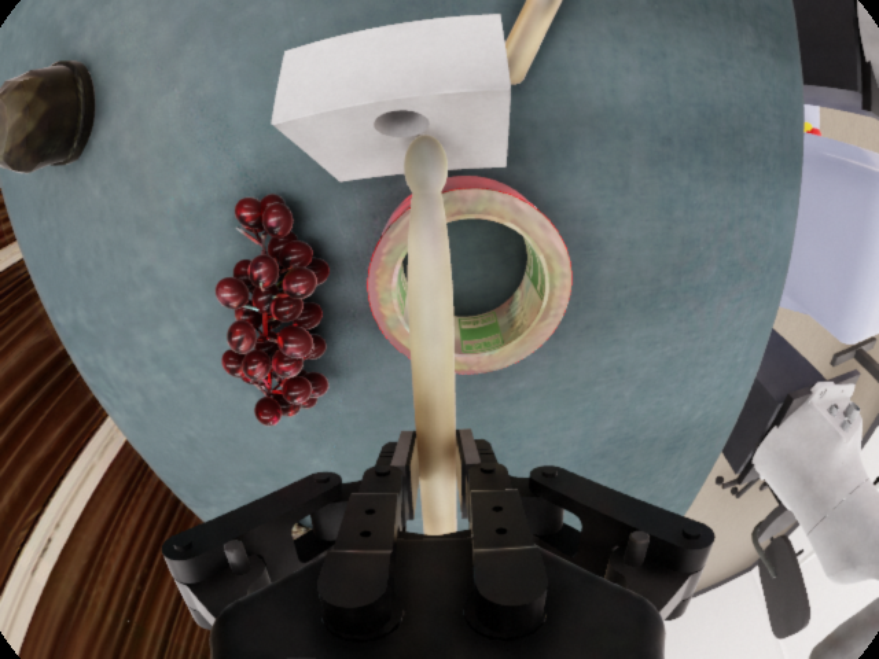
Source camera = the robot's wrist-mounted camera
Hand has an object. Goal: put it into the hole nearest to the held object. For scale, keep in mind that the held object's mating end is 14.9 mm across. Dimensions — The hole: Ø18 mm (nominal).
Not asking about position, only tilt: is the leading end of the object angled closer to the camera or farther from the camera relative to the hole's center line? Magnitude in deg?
Closer, 15 deg

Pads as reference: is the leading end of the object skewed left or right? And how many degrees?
0 deg

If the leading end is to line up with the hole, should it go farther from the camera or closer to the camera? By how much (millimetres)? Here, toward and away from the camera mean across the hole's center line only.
Closer, 6.9 mm

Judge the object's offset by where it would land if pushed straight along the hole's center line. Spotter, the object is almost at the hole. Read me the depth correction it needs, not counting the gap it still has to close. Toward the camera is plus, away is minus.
+6.9 mm

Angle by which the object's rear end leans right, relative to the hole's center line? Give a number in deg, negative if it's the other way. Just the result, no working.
+1
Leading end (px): x=424, y=135
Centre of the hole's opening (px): x=401, y=124
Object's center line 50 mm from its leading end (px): x=429, y=277
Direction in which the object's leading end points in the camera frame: [-0.03, -0.96, -0.29]
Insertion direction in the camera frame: [-0.02, -1.00, -0.02]

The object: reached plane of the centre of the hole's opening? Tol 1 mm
Yes
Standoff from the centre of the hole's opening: 0.4 mm
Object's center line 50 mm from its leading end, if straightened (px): x=427, y=277
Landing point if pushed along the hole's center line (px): x=424, y=134
